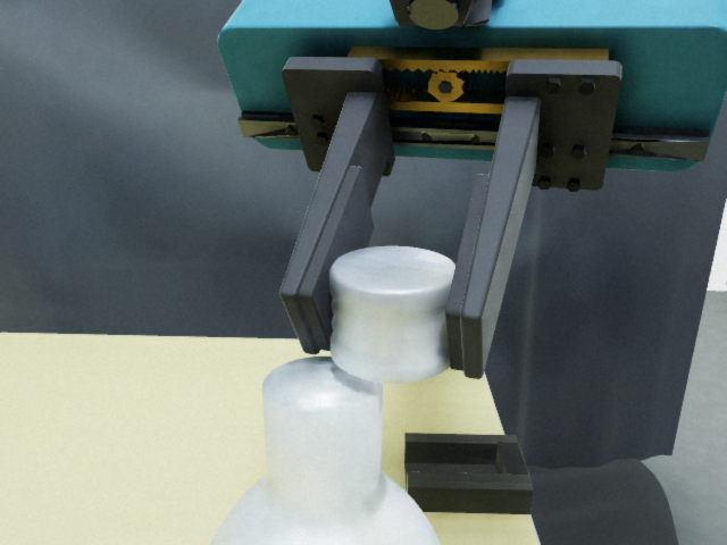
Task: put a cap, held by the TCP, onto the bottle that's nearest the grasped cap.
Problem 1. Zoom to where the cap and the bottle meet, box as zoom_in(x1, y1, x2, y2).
zoom_in(240, 145, 640, 545)
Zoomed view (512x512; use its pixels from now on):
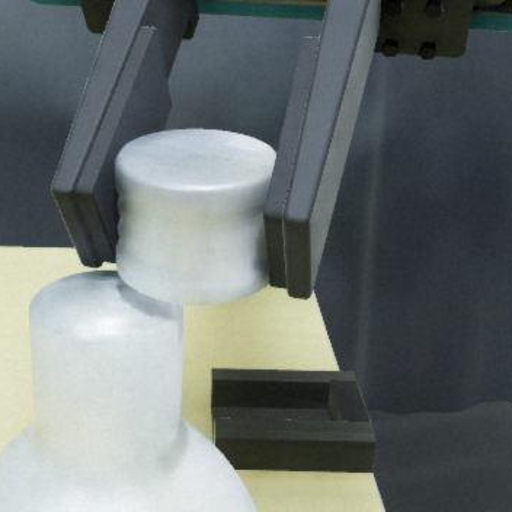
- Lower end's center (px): (195, 268)
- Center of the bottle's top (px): (106, 304)
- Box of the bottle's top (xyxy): [28, 269, 183, 346]
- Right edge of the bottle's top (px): (184, 305)
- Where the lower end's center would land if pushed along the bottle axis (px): (195, 286)
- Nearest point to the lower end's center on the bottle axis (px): (106, 286)

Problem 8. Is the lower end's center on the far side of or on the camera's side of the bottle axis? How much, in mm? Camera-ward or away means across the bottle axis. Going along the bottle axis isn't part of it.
7.0 mm to the far side

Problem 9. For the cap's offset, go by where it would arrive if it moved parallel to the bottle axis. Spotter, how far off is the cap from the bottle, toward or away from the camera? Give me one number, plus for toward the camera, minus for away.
-7.0 mm

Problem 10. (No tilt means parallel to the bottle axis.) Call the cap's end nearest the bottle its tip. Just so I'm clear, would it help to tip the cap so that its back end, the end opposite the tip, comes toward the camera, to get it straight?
No

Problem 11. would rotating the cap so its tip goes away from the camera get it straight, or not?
no
